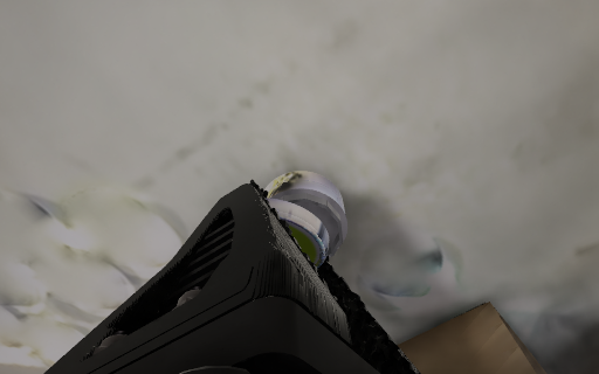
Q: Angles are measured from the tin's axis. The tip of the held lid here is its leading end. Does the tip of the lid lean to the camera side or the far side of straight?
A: It leans to the camera side, by 16°.
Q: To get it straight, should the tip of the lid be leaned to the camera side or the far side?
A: Lean it 16° to the far side.
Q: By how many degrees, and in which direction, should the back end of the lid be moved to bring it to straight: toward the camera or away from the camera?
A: 16°, toward the camera
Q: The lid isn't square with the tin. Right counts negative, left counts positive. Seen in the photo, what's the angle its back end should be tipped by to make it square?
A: -6°
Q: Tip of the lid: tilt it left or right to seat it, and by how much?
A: Left by 6°
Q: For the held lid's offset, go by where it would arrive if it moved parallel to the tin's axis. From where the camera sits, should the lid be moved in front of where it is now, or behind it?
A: behind
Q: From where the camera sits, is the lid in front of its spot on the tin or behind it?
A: in front
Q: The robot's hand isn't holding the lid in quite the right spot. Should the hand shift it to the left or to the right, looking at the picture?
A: It should shift it to the right.
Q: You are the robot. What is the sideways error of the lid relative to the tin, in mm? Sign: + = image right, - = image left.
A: -10.6 mm
